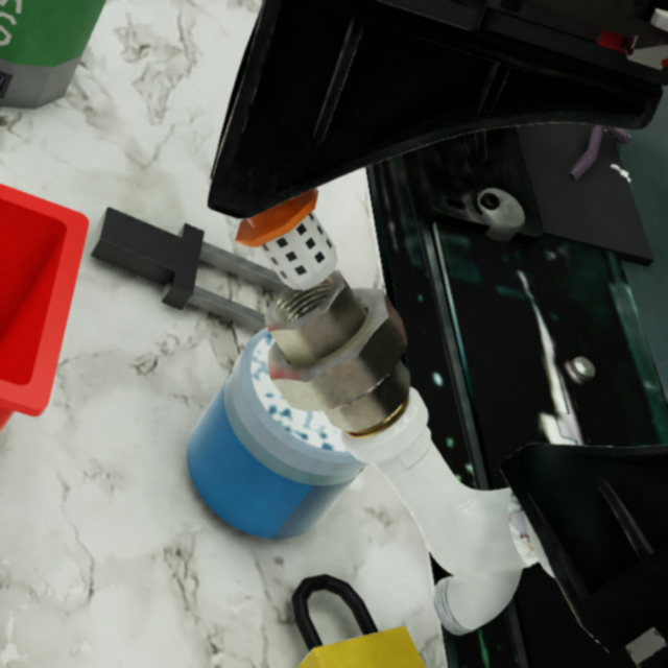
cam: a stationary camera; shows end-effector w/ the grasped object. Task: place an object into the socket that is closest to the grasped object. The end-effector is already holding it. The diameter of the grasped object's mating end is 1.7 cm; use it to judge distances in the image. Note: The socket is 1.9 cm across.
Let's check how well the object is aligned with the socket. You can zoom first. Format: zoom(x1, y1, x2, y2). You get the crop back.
zoom(230, 180, 400, 350)
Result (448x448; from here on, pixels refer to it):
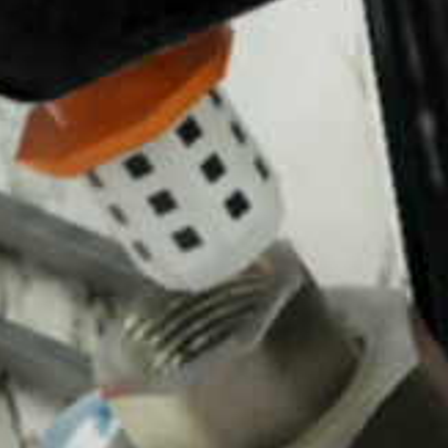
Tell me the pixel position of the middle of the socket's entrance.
(191, 312)
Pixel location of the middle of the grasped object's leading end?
(227, 251)
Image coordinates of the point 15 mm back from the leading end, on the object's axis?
(156, 144)
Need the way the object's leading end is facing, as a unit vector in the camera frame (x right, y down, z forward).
[0.51, 0.76, 0.41]
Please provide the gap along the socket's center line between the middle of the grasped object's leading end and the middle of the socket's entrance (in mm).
3.7
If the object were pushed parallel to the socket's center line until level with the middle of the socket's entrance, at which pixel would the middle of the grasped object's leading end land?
(244, 276)
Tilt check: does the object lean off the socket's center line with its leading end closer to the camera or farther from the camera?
Closer
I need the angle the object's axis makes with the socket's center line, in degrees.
4
